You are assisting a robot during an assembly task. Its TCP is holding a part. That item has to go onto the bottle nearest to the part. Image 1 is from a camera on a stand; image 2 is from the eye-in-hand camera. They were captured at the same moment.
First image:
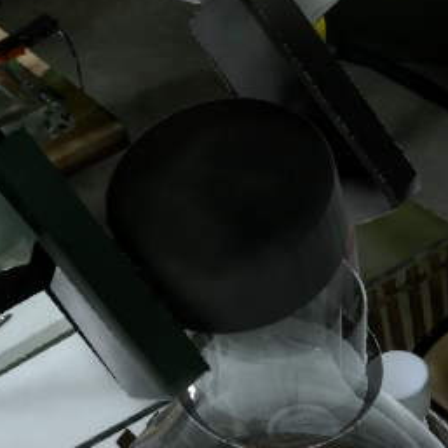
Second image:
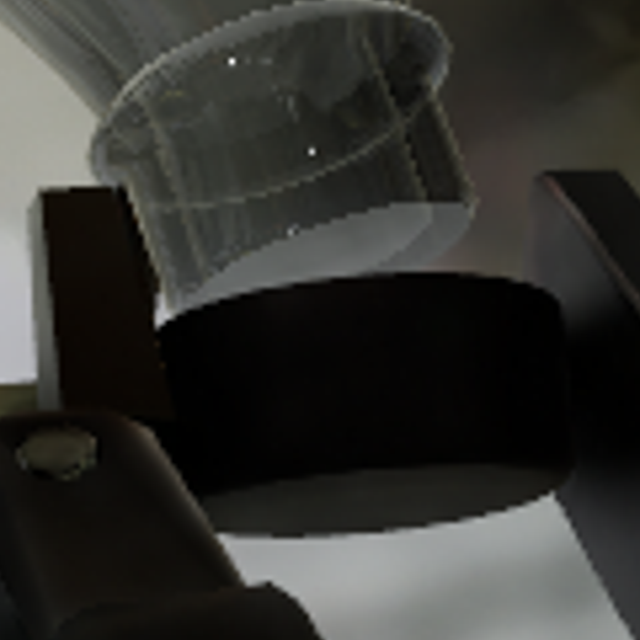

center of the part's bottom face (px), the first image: (236, 238)
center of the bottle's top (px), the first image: (272, 293)
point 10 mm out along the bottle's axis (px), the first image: (267, 236)
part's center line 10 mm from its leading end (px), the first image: (220, 191)
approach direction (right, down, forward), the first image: [0.08, 0.83, 0.56]
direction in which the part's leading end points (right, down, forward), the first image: [0.21, 0.69, 0.69]
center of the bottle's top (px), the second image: (325, 271)
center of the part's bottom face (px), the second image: (352, 329)
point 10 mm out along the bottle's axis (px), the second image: (366, 394)
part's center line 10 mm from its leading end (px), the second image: (363, 466)
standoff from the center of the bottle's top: 6.5 mm
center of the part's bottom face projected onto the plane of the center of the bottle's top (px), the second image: (325, 247)
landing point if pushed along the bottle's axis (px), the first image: (239, 275)
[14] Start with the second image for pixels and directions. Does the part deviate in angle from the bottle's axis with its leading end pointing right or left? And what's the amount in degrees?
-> 13° right
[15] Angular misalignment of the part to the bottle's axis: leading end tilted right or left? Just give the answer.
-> right
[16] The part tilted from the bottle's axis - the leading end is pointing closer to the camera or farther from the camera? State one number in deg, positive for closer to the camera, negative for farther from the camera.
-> 0
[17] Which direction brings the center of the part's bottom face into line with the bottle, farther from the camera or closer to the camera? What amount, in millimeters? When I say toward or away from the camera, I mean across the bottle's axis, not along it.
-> 5.8 mm farther
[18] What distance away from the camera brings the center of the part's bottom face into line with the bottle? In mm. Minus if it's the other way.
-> 5.8
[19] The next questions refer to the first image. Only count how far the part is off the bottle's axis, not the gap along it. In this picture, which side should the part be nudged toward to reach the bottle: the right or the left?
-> It should be nudged toward the right.
